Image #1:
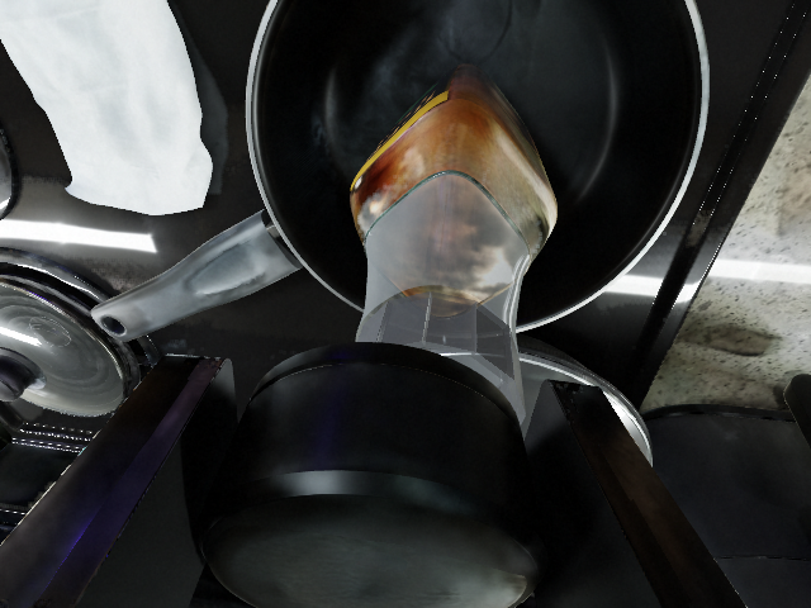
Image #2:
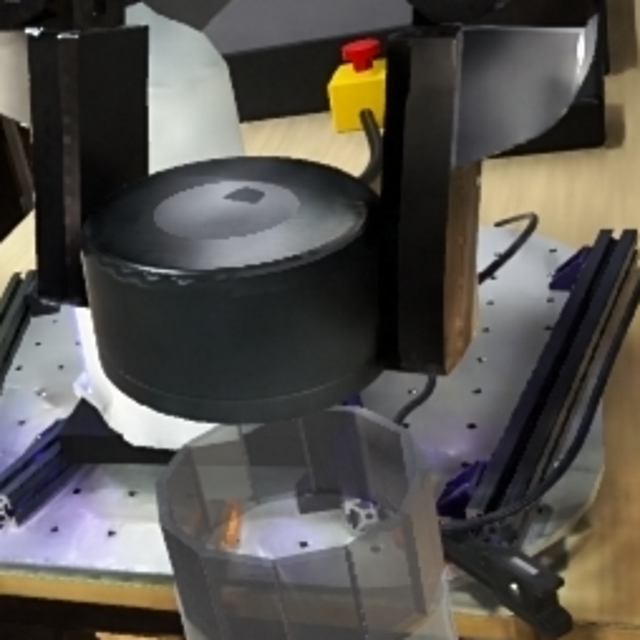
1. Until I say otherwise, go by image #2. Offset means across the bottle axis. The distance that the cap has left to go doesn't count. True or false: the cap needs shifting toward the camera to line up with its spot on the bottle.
True
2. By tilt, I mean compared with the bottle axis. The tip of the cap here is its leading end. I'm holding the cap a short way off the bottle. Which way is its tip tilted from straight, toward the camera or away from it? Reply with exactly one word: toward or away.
away
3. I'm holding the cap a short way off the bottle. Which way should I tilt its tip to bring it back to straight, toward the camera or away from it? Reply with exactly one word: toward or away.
toward
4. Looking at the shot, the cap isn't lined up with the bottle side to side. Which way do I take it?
Right
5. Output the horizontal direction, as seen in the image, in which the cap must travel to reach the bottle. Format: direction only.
right
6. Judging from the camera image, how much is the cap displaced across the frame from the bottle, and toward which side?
1.9 mm toward the left
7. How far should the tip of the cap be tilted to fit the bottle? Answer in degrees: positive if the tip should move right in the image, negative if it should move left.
+6°
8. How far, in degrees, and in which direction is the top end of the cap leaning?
6° to the right
